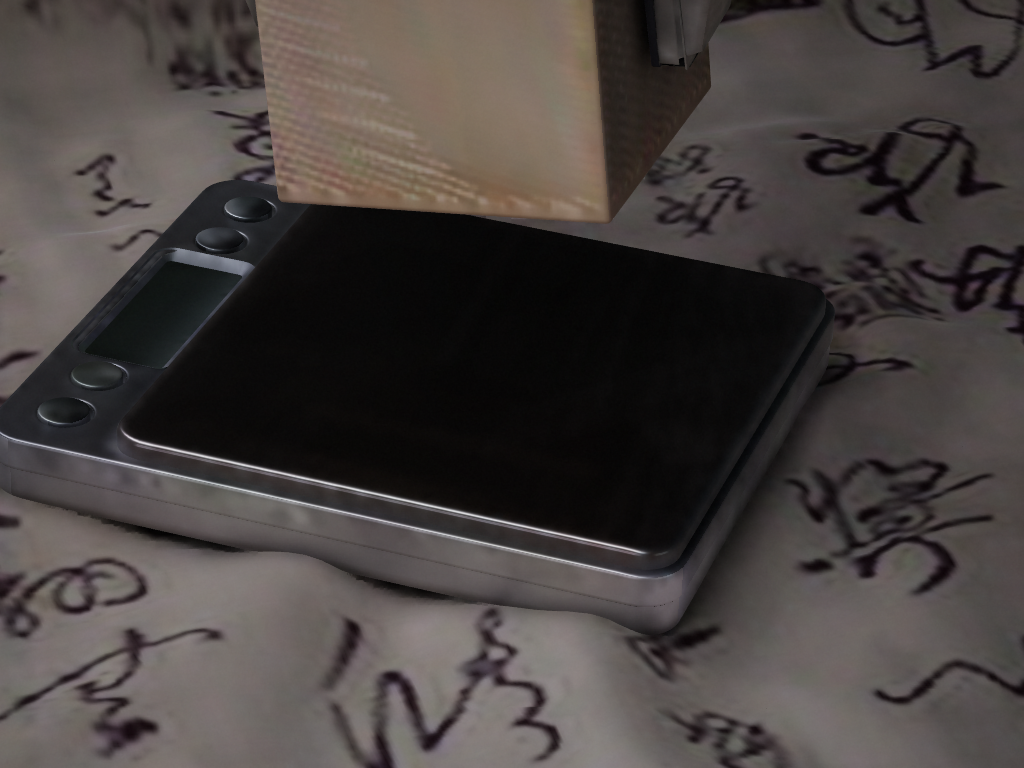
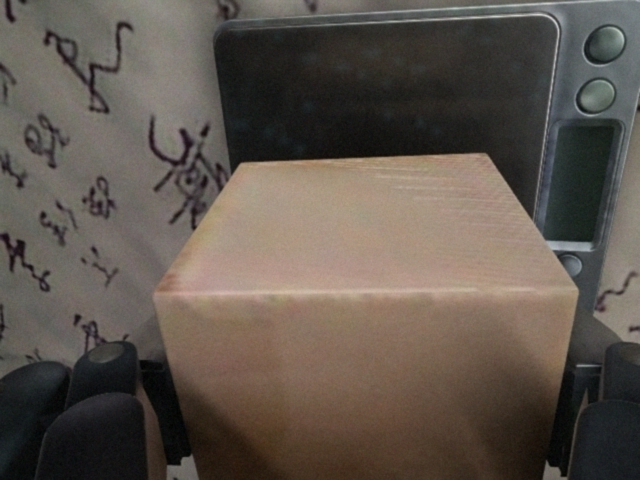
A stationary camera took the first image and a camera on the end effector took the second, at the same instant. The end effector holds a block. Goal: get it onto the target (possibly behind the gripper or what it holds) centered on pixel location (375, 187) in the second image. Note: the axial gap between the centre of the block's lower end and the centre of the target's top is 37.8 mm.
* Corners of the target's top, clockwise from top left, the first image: [325, 181], [835, 285], [671, 558], [105, 431]
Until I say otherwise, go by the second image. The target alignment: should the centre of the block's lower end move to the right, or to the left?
Left
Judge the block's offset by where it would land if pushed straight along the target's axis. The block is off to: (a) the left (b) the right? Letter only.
b
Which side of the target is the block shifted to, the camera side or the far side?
The far side, 6 mm.
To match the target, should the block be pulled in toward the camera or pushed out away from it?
Pulled in
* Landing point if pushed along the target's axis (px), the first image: [490, 335]
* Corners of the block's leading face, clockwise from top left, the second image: [239, 161], [487, 151], [470, 350], [266, 350]
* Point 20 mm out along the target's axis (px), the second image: [366, 211]
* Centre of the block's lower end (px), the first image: [499, 145]
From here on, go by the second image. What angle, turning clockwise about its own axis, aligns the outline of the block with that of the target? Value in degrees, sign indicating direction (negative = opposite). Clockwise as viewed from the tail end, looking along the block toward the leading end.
0
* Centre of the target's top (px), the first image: [484, 355]
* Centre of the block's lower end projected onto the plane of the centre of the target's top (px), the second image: [380, 208]
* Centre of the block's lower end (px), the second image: [363, 263]
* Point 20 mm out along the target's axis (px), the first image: [489, 255]
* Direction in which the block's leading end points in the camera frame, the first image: [0.08, 0.89, 0.44]
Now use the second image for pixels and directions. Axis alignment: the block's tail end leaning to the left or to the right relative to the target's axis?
Right
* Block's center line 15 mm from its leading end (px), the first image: [492, 64]
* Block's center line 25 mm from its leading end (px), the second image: [363, 319]
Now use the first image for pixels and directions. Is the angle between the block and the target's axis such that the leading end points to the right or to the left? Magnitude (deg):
7° right
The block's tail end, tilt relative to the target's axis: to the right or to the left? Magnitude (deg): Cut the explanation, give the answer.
7° left
